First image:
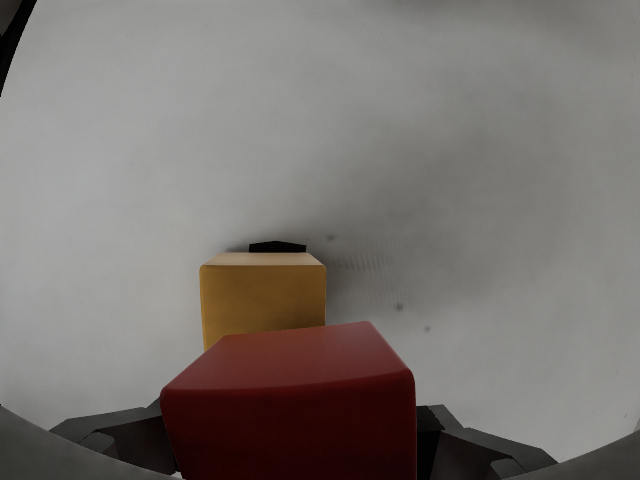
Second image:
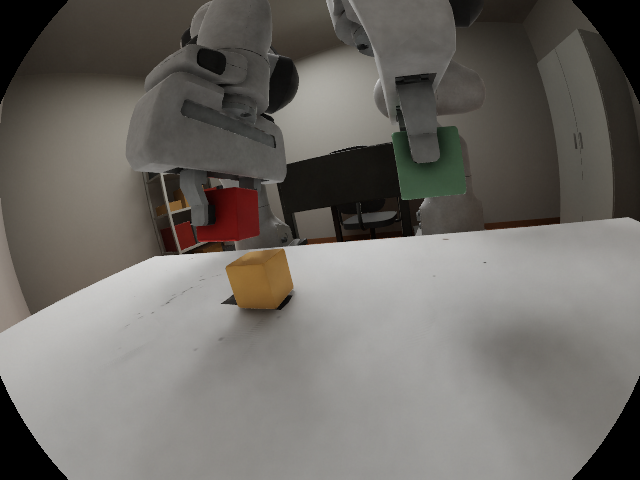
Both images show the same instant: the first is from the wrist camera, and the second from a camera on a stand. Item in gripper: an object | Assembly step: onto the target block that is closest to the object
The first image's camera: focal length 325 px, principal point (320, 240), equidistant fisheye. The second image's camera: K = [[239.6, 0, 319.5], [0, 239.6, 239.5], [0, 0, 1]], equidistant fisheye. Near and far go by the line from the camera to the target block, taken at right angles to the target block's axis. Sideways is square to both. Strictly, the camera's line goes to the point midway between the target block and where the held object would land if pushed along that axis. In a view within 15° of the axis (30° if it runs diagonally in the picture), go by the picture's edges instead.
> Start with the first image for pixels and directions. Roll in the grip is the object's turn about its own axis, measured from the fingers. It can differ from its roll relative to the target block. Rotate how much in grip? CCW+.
-10°
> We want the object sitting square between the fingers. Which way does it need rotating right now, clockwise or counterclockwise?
It needs rotating clockwise, by 10°.
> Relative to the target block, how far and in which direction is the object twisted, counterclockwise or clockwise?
It's twisted 7° counterclockwise.
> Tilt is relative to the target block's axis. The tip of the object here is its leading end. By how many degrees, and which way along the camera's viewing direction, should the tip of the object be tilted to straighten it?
7° toward the camera
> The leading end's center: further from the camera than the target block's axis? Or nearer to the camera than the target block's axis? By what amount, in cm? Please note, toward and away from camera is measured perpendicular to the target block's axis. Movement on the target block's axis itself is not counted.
Further, 1.69 cm
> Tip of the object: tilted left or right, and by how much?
Right by 8°
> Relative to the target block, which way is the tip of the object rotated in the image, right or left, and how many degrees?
Right, 8 degrees
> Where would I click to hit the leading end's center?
(305, 397)
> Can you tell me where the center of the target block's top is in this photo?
(263, 328)
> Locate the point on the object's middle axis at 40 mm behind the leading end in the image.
(298, 474)
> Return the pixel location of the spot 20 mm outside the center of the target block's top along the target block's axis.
(263, 349)
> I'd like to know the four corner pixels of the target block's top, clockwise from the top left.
(198, 265), (327, 265), (324, 381), (206, 383)
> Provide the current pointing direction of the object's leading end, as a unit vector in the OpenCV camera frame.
[-0.01, 0.04, 1.00]
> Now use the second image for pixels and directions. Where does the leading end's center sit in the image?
(229, 238)
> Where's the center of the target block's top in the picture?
(254, 256)
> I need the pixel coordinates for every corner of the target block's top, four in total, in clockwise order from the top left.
(223, 266), (248, 251), (284, 247), (263, 263)
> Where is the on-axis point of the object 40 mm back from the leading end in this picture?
(227, 197)
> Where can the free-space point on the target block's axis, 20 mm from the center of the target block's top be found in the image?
(249, 238)
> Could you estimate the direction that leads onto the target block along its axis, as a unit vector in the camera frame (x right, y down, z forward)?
[0.19, 0.95, 0.23]
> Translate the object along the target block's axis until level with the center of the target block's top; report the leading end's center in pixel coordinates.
(236, 262)
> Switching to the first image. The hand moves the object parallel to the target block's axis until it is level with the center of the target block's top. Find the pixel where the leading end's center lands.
(297, 365)
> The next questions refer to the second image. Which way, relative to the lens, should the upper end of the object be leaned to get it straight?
Toward the lens
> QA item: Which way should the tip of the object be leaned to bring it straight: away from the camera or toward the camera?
The tip should be leaned 3° away from the camera.
